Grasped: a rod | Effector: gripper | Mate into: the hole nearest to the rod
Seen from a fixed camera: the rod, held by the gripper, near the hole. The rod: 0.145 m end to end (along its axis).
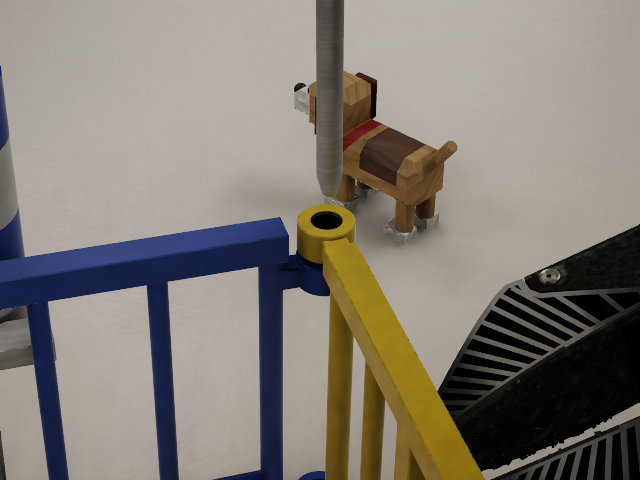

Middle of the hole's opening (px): (326, 220)
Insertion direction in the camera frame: [-0.02, 0.81, 0.59]
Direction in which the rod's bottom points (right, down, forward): [0.00, 0.81, 0.58]
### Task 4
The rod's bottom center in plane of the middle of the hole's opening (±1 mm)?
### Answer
No
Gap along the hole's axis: 9.0 mm
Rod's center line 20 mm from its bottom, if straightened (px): (331, 119)
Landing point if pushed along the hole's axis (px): (328, 224)
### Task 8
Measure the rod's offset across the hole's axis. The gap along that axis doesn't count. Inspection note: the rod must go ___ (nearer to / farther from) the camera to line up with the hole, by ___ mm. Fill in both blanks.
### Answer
Farther from, 1.6 mm
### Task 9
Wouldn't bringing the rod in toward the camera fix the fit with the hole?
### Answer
No
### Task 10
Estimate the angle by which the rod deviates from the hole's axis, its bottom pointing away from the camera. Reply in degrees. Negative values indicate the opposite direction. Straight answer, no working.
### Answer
-1
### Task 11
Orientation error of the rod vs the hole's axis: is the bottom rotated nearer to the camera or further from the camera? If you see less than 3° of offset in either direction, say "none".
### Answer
none
